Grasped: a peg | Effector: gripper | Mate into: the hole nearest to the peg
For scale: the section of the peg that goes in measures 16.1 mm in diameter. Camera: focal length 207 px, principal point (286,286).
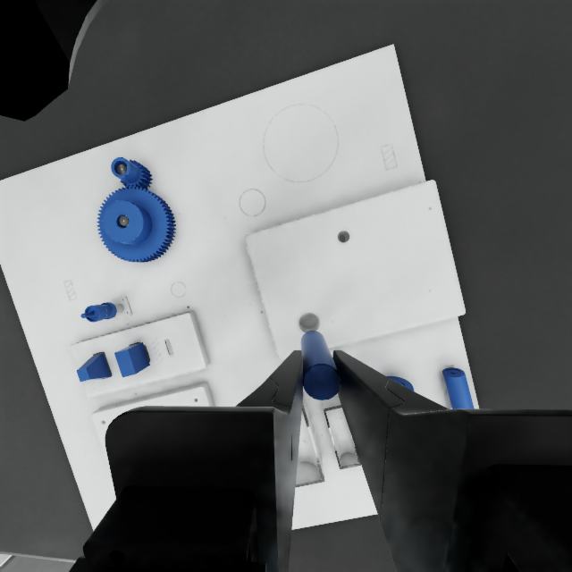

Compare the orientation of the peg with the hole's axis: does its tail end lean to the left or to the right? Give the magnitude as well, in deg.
0.2° right
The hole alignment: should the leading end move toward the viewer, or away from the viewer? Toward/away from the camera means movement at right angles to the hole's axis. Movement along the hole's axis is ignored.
Toward
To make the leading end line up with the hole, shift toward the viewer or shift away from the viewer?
Toward
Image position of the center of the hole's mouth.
(309,323)
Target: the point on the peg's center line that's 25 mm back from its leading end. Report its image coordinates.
(316,357)
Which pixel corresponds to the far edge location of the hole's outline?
(311,333)
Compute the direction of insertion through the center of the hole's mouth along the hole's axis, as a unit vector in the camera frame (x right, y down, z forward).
[0.06, -0.07, 1.00]
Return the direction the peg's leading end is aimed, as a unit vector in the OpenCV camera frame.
[0.05, -0.06, 1.00]
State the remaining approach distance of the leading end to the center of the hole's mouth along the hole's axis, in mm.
Can't tell exactly when looking along the axis: roughly 25 to 43 mm. A side view would help.
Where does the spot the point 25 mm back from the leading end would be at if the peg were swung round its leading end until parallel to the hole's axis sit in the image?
(316,358)
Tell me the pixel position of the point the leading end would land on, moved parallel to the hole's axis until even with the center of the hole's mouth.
(310,329)
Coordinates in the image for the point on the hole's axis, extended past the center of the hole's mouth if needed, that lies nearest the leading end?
(311,335)
